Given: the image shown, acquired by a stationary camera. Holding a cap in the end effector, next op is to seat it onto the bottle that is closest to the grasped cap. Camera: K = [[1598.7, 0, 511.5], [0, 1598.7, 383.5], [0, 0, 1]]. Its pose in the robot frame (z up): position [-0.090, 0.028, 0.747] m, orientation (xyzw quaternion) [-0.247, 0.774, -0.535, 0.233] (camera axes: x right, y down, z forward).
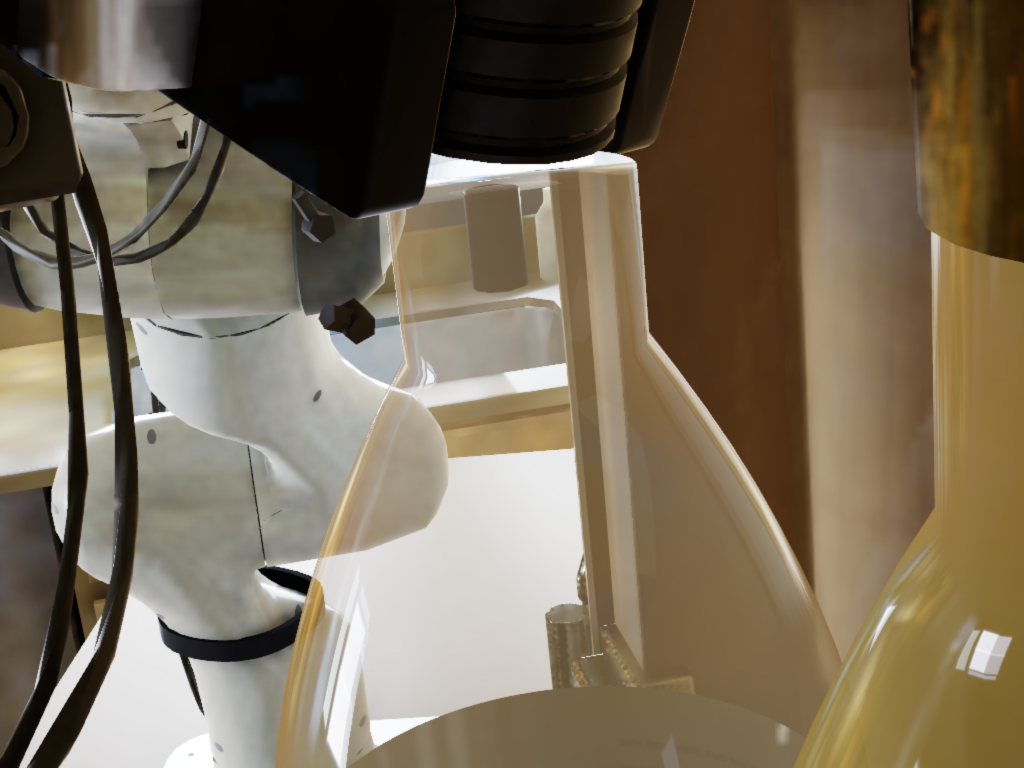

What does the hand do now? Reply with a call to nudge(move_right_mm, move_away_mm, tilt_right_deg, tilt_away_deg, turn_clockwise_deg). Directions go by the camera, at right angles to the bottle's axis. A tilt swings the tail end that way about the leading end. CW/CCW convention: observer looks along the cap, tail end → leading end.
nudge(3.6, -2.0, -15, 12, 0)

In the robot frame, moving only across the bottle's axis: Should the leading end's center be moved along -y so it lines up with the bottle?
Yes

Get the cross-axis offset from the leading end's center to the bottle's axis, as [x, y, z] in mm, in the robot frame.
[-4.0, -0.9, 0.0]

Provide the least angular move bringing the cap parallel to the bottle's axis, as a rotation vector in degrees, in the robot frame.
[-1, 19, 0]

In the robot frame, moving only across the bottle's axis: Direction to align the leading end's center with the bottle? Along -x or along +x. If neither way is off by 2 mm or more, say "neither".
-x

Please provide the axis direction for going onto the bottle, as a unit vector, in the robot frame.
[0.00, 0.00, -1.00]
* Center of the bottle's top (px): (509, 175)
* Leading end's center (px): (466, 104)
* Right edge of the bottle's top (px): (637, 162)
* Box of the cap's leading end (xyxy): [315, 51, 613, 166]
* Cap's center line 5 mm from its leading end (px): (474, 56)
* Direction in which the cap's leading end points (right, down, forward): [-0.17, 0.86, 0.49]
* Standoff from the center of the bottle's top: 7 mm
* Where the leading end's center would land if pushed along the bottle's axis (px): (473, 175)
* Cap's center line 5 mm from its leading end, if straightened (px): (460, 53)
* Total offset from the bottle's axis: 4 mm
